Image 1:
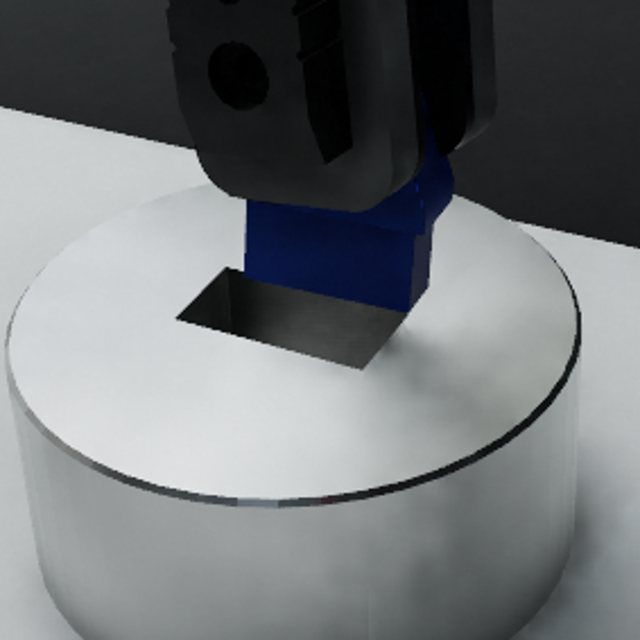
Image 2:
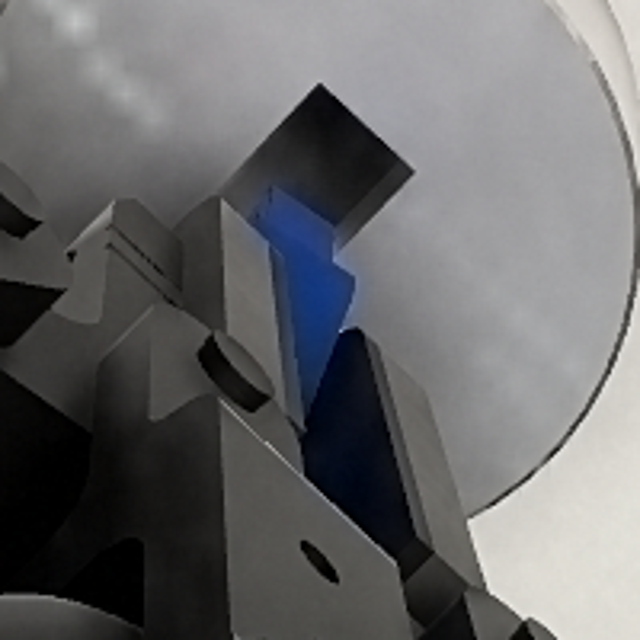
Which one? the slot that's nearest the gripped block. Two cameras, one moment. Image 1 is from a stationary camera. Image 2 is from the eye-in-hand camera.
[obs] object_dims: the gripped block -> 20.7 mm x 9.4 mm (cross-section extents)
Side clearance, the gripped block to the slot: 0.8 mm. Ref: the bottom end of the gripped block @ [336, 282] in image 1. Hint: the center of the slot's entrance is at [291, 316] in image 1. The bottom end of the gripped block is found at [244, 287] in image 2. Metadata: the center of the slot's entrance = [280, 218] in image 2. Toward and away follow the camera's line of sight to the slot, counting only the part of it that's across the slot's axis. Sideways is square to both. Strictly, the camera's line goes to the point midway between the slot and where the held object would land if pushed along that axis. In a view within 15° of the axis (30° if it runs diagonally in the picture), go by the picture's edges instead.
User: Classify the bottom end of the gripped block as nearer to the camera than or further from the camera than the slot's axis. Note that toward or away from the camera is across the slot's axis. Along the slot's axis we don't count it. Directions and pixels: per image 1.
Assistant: Nearer

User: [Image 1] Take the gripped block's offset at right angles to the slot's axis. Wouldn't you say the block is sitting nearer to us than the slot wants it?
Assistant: Yes

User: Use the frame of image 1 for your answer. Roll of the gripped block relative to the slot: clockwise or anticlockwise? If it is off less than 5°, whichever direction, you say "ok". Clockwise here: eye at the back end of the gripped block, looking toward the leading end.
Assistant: Anticlockwise

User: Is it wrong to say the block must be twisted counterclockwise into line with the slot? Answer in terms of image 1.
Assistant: Yes

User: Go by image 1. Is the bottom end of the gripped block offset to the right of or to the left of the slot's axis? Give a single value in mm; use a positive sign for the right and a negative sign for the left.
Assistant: 4.9

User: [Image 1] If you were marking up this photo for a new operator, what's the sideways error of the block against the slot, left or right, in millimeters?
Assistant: Right, 4.9 mm

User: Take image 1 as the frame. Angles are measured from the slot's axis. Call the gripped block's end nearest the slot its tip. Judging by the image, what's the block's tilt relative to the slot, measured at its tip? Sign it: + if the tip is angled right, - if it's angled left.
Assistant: -5°

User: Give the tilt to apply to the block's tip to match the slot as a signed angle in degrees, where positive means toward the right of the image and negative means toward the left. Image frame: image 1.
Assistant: +5°

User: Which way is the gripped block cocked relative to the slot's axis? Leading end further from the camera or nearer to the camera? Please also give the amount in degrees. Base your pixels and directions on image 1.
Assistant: 6° nearer

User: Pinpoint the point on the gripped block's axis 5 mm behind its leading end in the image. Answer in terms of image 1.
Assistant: [338, 238]

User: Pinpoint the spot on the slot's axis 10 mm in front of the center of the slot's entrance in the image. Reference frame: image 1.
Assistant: [286, 236]

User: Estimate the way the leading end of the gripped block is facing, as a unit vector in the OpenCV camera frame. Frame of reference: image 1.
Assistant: [-0.04, 0.87, 0.48]

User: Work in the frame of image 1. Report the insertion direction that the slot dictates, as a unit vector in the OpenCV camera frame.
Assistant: [0.06, 0.82, 0.58]

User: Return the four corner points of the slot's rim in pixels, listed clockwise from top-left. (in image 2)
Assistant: [319, 82], [416, 172], [242, 352], [148, 263]

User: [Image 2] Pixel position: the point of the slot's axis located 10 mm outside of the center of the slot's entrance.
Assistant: [261, 256]

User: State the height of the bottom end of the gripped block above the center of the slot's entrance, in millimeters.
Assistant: 4.9

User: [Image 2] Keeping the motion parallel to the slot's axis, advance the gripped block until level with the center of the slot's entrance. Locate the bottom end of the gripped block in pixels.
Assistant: [253, 267]

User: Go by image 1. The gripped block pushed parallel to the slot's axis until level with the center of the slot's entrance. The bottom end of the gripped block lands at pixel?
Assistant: [338, 321]

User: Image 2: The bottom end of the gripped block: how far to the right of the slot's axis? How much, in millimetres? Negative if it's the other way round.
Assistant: -0.2
